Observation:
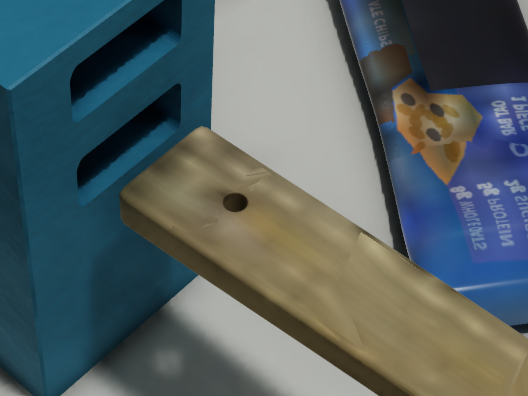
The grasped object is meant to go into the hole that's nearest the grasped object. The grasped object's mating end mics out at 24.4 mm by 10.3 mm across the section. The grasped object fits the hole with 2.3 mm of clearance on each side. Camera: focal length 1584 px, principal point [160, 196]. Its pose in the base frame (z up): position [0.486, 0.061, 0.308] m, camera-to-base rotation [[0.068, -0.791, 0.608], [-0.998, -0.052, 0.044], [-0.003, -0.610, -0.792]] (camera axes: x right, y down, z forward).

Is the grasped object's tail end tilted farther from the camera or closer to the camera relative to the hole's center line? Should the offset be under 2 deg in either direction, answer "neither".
neither
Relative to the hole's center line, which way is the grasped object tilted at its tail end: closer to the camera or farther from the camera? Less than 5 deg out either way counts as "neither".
neither
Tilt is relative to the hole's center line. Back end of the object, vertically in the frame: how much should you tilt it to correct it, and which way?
1.6°, down
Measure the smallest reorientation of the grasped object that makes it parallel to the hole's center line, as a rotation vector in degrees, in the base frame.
[1, -1, -1]
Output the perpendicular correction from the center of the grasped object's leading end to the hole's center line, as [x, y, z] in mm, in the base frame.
[-0.4, 0.3, 2.2]
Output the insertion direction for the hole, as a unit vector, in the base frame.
[0.64, 0.77, 0.00]
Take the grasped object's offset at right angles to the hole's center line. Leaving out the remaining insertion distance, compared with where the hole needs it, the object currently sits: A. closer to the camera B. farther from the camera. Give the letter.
B
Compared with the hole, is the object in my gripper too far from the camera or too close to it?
It's too far from the camera.
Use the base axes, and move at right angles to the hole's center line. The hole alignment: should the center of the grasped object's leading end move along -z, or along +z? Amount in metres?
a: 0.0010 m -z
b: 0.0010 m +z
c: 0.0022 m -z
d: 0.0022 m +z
d
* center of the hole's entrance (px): [130, 144]
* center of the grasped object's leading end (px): [158, 170]
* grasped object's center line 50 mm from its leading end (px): [359, 311]
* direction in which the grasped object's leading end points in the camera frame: [-0.73, -0.52, 0.44]
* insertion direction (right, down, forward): [-0.72, -0.55, 0.42]
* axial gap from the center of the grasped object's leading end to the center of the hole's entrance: 0.0073 m
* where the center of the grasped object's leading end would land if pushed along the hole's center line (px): [132, 150]
